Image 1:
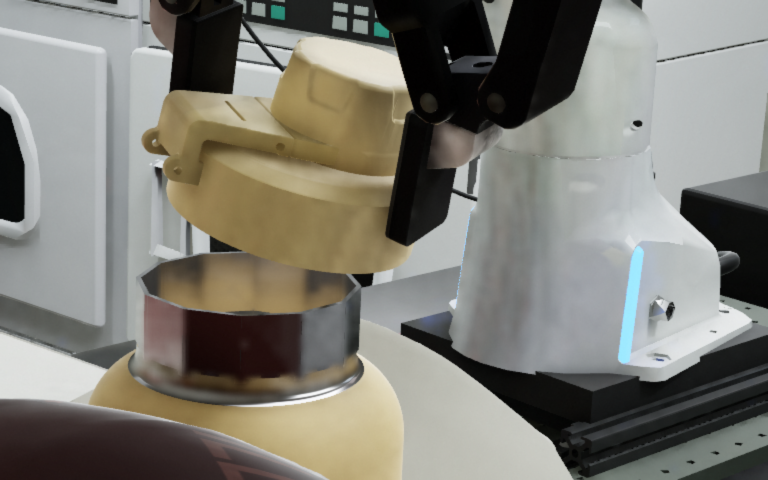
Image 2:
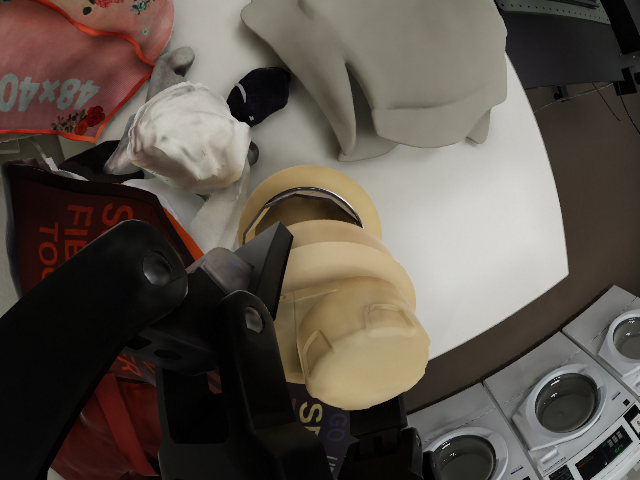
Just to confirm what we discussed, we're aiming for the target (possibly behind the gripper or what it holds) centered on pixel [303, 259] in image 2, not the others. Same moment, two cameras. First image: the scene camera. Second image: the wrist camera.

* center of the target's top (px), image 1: (249, 281)
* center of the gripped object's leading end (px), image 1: (289, 218)
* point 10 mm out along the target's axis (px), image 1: (250, 247)
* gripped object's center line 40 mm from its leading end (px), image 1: (327, 83)
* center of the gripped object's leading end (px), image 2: (318, 296)
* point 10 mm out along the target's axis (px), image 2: (302, 266)
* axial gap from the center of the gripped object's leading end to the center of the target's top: 20 mm
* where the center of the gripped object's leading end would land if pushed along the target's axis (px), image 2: (320, 278)
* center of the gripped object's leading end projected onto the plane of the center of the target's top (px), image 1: (287, 289)
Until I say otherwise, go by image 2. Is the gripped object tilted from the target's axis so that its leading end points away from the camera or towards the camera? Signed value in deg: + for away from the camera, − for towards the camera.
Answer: -9
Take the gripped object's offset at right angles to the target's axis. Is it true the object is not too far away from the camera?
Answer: No
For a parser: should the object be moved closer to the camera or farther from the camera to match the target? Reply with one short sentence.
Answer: It should be moved closer to the camera.
